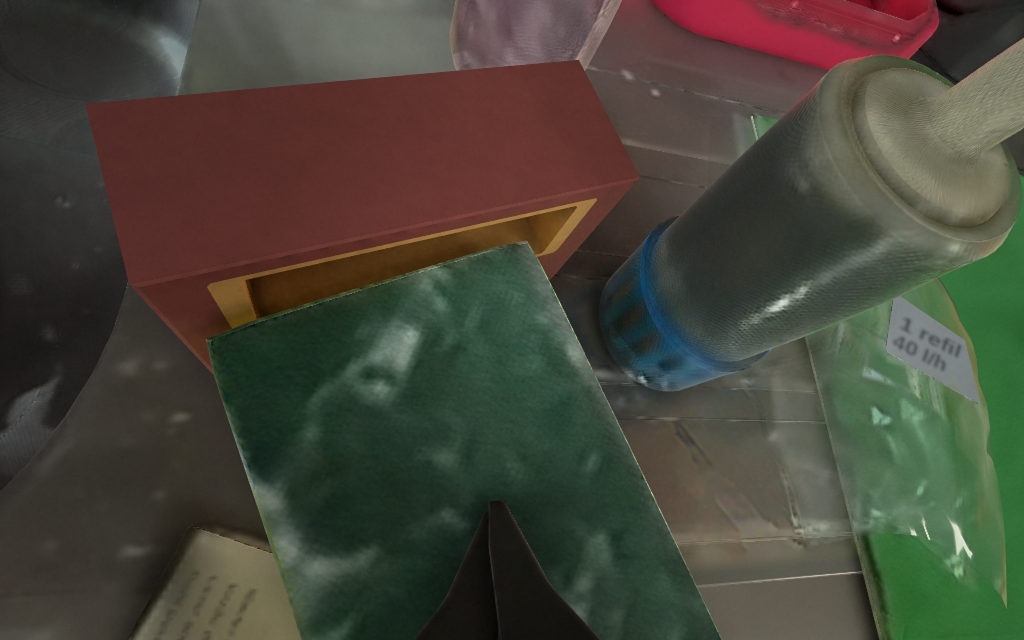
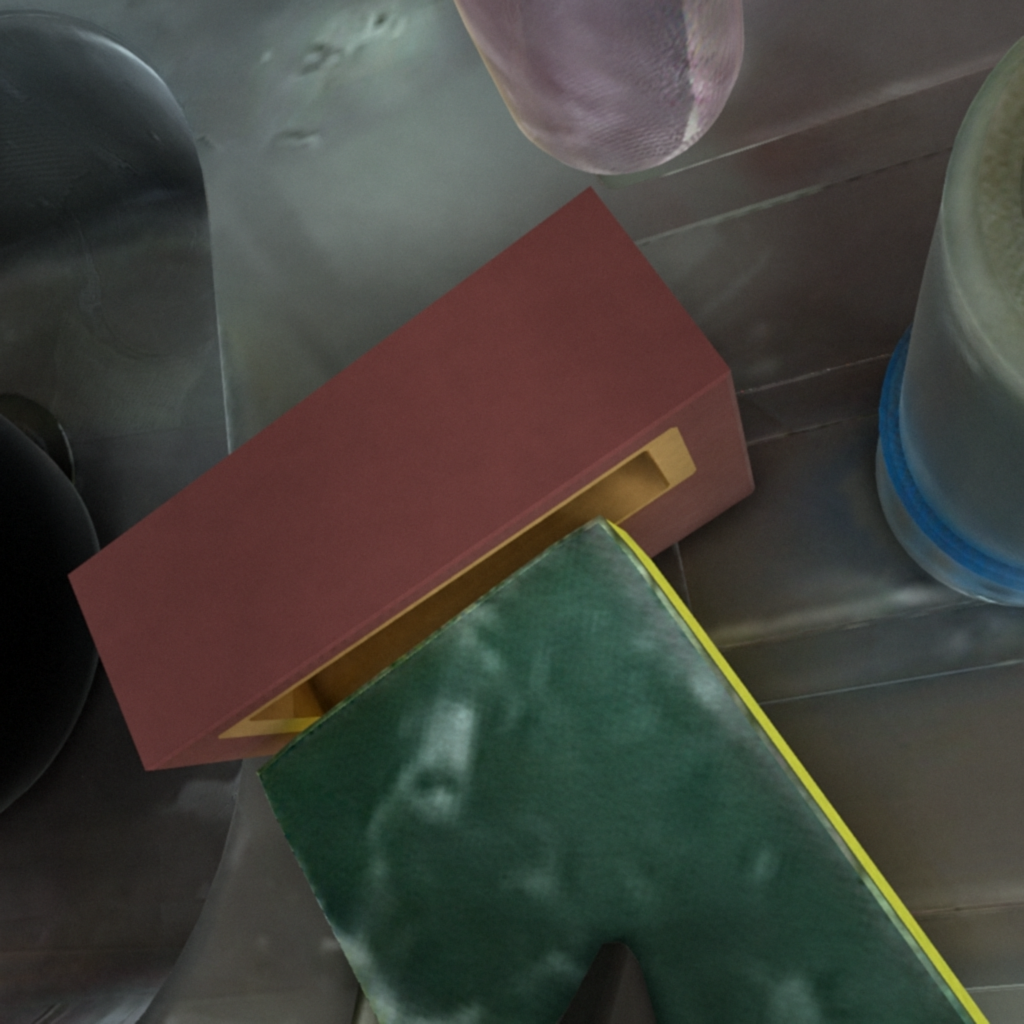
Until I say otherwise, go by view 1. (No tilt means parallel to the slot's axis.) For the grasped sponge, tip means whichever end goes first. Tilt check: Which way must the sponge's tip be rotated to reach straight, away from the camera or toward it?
The tip must be rotated 2° away from the camera.
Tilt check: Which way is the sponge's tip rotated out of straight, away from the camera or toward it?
The tip is rotated 2° toward the camera.
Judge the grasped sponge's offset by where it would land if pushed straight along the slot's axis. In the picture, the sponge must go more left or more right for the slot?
More right
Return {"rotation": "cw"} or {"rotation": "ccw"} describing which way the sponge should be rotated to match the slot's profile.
{"rotation": "cw"}
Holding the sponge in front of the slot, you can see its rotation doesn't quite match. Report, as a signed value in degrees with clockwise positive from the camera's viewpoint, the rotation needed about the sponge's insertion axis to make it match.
+2 degrees
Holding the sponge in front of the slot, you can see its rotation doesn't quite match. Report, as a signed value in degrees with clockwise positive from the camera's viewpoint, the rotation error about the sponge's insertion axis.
-2 degrees
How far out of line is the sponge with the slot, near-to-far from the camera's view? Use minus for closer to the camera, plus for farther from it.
+6.3 mm
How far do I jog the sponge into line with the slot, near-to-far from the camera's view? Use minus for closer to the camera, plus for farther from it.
-6.3 mm
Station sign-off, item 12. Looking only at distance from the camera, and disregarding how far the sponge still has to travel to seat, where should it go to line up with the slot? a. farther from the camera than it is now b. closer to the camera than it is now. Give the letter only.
b
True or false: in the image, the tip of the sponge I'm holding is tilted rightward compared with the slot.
False
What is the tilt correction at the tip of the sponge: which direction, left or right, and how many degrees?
Right, 2°
